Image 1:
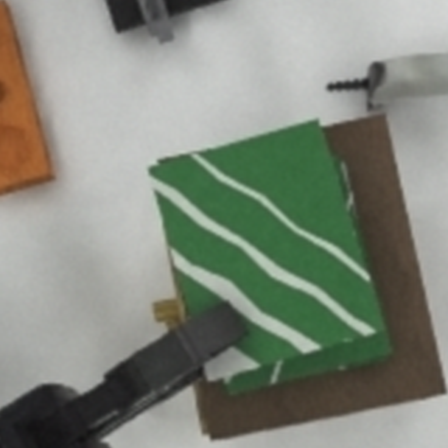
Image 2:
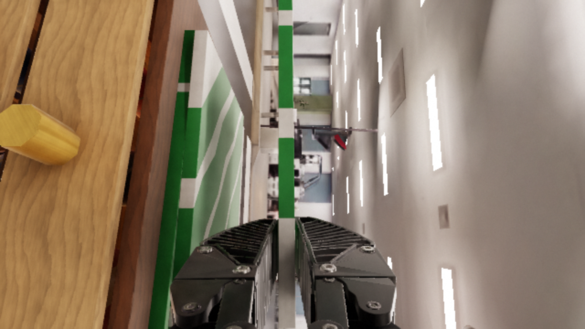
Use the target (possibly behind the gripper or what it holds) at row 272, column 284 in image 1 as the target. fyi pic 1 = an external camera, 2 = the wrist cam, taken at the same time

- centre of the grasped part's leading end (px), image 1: [264, 249]
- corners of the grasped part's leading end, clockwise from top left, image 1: [148, 170], [318, 122], [383, 330], [208, 381]
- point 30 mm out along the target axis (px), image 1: [283, 263]
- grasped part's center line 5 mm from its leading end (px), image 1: [264, 247]
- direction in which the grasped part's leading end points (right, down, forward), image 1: [0.01, 0.12, 0.99]
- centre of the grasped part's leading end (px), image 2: [282, 171]
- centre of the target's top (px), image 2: [224, 189]
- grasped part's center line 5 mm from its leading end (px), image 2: [290, 170]
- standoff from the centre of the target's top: 37.8 mm
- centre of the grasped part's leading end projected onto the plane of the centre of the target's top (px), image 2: [221, 170]
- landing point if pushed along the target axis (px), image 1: [266, 262]

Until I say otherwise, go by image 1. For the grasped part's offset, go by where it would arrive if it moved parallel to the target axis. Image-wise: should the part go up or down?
Down

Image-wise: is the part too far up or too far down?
Too far up

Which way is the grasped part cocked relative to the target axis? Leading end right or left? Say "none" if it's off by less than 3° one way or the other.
none

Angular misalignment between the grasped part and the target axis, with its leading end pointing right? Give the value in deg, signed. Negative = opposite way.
-1

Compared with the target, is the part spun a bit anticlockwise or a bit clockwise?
anticlockwise

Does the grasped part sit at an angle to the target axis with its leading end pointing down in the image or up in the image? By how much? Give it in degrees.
down, 1°

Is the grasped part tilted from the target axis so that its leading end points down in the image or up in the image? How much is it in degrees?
down, 1°

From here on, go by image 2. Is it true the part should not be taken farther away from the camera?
No
